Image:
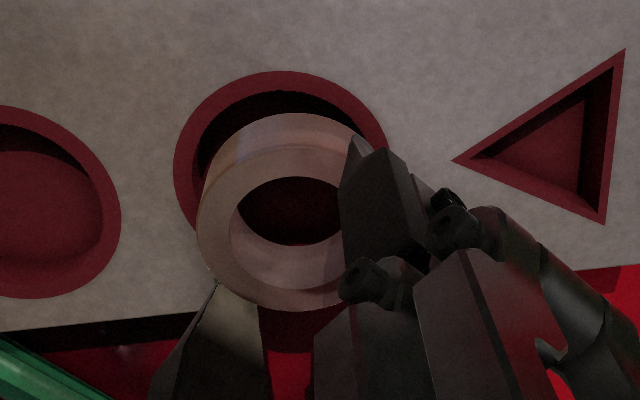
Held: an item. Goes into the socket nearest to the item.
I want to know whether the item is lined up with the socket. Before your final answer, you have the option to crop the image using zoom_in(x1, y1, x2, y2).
zoom_in(80, 0, 460, 380)
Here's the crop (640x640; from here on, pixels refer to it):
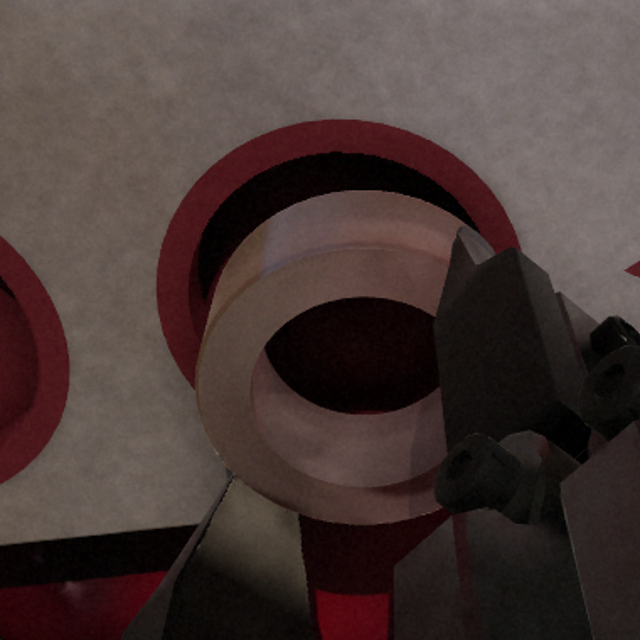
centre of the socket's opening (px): (342, 301)
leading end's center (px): (364, 330)
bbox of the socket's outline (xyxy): [188, 152, 494, 432]
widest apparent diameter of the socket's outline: 307 px
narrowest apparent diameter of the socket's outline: 279 px
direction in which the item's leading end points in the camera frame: [-0.04, -0.51, 0.86]
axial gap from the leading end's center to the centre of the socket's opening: 5.8 mm
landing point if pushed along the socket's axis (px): (364, 313)
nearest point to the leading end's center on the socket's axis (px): (342, 318)

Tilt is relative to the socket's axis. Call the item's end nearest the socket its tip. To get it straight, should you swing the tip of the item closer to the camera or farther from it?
farther

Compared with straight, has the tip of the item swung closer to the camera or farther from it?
closer

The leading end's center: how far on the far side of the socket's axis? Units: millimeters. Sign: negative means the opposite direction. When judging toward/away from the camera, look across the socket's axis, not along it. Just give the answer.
1.7
